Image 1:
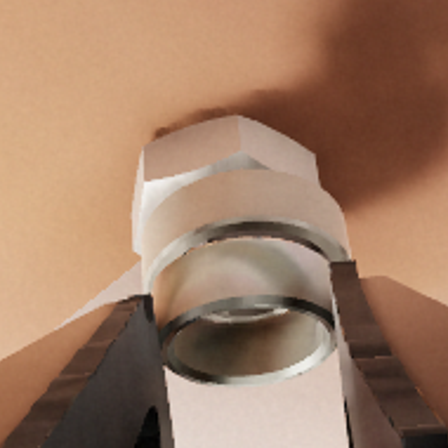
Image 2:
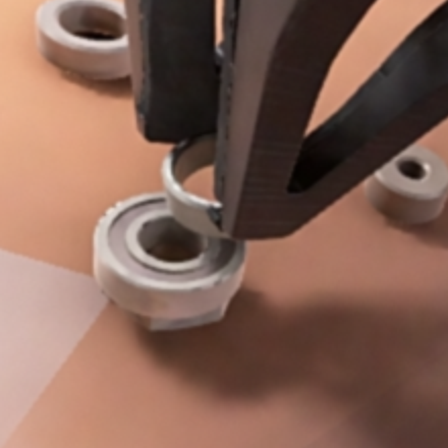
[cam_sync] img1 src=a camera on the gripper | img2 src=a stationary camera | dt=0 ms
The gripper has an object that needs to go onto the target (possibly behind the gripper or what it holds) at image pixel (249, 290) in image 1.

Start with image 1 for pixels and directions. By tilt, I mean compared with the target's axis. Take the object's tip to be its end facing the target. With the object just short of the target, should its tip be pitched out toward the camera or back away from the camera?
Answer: Back away from the camera
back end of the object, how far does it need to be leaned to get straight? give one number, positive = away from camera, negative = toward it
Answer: -9°
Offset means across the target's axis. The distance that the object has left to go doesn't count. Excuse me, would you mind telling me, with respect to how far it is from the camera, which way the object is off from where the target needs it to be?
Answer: Too near the camera
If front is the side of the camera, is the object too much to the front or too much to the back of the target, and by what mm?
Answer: Too much to the front, 8 mm.
